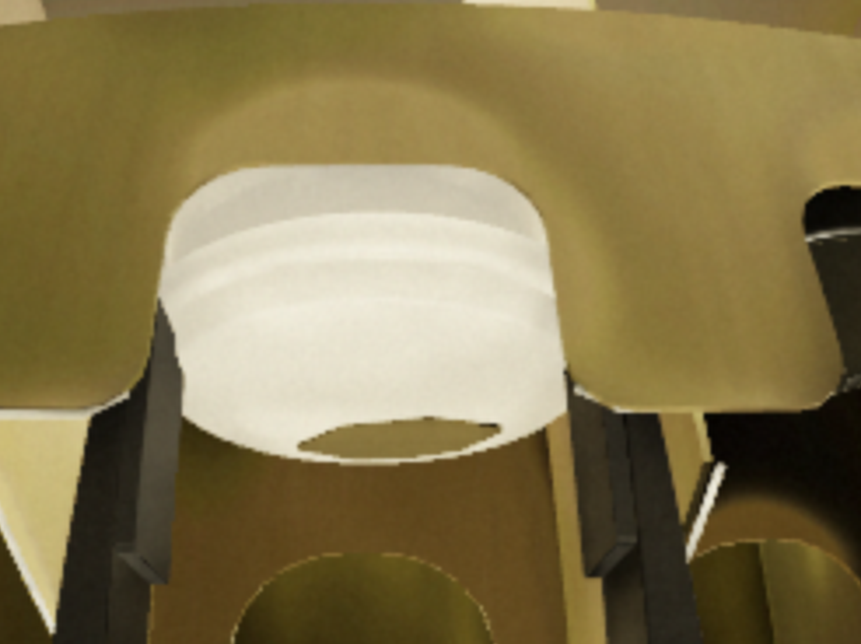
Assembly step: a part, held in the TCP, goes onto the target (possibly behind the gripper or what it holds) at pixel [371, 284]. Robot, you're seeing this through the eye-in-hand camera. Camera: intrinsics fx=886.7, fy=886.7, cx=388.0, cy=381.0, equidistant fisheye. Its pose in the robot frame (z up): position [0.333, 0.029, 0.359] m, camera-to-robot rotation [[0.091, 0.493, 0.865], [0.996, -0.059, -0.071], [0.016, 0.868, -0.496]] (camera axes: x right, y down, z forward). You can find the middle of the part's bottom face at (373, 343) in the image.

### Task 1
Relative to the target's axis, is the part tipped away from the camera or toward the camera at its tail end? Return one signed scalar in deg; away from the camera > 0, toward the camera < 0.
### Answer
7
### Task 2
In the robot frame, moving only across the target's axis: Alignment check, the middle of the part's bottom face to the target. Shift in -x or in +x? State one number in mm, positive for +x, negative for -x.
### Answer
3.3
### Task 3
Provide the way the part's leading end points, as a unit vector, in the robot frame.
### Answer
[-0.11, 0.01, -0.99]
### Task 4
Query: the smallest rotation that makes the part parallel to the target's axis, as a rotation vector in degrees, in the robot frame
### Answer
[-1, -7, 0]
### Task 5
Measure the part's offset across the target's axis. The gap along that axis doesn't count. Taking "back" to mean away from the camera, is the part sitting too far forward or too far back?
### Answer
too far forward
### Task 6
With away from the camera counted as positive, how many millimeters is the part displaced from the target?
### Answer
-3.3 mm
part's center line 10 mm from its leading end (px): (373, 391)
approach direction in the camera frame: [-0.02, -0.87, 0.50]
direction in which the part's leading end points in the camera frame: [-0.02, -0.92, 0.39]
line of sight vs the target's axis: 54 degrees
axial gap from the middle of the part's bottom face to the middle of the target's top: 16.5 mm
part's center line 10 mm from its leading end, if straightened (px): (373, 388)
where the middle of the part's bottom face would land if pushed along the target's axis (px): (372, 274)
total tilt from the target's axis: 7 degrees
